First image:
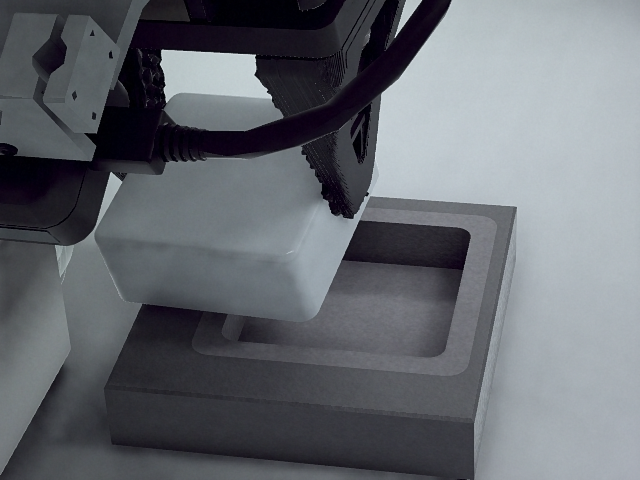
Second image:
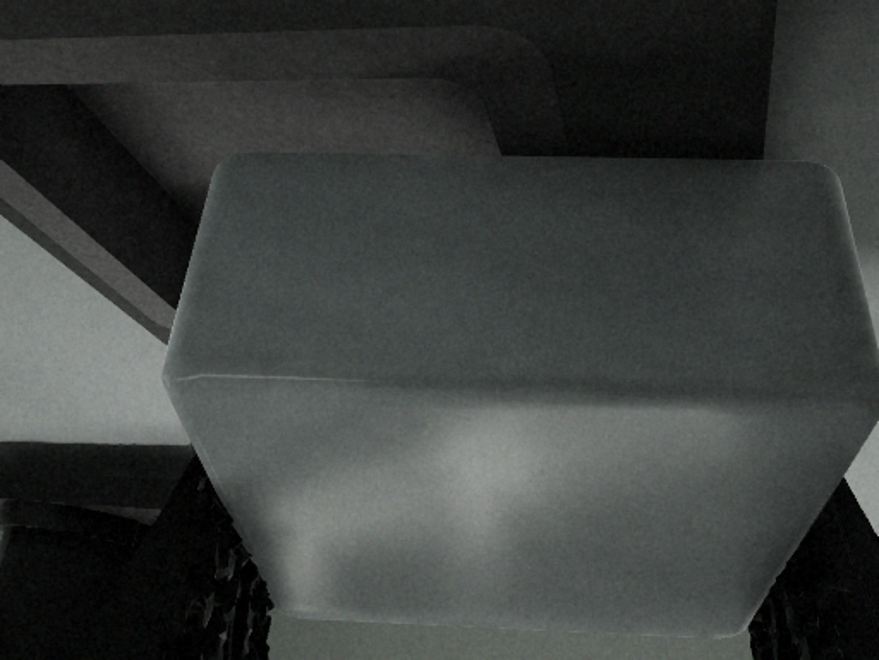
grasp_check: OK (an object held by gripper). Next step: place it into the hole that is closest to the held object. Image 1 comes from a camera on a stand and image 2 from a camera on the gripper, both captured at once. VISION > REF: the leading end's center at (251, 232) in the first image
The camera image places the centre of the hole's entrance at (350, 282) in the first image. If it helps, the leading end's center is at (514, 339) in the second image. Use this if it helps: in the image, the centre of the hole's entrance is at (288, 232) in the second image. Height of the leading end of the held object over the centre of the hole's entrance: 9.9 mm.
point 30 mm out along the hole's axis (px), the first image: (346, 190)
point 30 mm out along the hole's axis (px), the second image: (231, 470)
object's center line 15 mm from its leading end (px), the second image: (511, 453)
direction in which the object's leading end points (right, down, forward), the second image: [0.06, -0.82, 0.57]
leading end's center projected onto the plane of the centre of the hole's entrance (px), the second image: (525, 262)
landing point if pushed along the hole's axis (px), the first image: (253, 261)
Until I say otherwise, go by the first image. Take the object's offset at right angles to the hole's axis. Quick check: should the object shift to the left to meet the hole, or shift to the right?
It should shift to the right.
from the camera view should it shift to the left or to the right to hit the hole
to the right
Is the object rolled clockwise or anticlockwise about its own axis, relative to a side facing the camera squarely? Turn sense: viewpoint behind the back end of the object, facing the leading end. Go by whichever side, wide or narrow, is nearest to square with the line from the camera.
clockwise
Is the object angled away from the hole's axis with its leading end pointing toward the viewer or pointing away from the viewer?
away
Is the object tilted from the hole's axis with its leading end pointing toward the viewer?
no
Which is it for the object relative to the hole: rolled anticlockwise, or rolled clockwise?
clockwise
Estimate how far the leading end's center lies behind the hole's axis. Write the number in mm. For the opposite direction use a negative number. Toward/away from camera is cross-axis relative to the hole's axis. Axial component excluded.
12.5
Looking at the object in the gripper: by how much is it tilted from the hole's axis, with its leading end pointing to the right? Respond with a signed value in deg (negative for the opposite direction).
11
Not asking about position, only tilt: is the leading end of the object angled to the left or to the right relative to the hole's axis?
right
